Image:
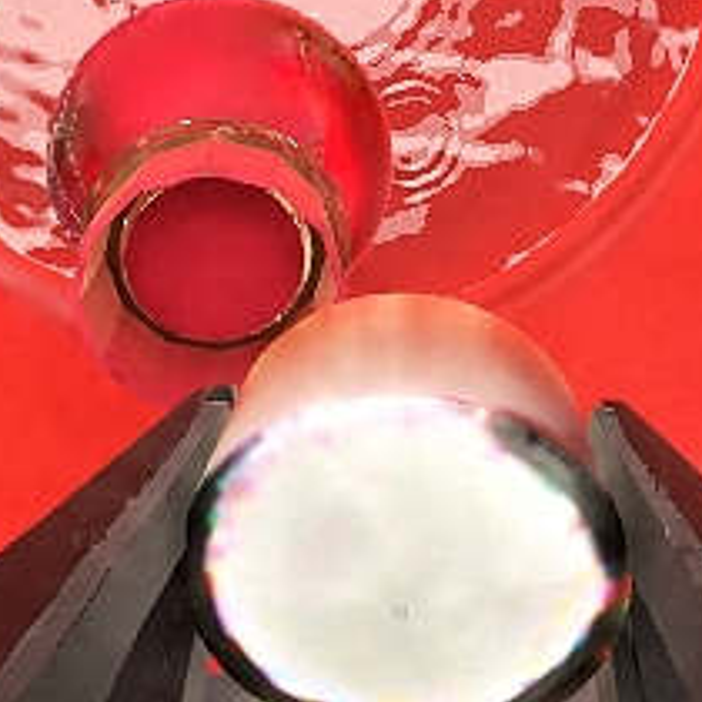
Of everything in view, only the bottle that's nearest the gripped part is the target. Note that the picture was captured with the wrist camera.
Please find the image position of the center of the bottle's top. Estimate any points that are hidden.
(212, 296)
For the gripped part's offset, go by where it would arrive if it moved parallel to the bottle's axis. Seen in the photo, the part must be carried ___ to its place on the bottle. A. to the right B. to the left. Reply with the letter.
B
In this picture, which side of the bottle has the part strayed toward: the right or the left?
It has strayed toward the right.
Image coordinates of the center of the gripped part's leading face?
(405, 447)
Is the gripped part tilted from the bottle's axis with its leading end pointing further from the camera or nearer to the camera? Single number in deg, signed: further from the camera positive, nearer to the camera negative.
-2
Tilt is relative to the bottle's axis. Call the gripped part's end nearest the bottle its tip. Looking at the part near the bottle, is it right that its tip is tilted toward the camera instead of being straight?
Yes
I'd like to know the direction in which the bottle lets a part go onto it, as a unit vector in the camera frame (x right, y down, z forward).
[-0.15, -0.25, 0.96]
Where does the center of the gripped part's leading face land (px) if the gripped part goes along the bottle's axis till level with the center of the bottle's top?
(380, 364)
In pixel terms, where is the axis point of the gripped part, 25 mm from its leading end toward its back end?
(399, 613)
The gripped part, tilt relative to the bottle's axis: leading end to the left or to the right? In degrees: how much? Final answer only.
Right, 12 deg
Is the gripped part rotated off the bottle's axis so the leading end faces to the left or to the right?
Right
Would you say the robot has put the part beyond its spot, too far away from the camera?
Yes
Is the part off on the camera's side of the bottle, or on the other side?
the other side
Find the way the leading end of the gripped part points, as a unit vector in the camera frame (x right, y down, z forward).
[0.06, -0.30, 0.95]
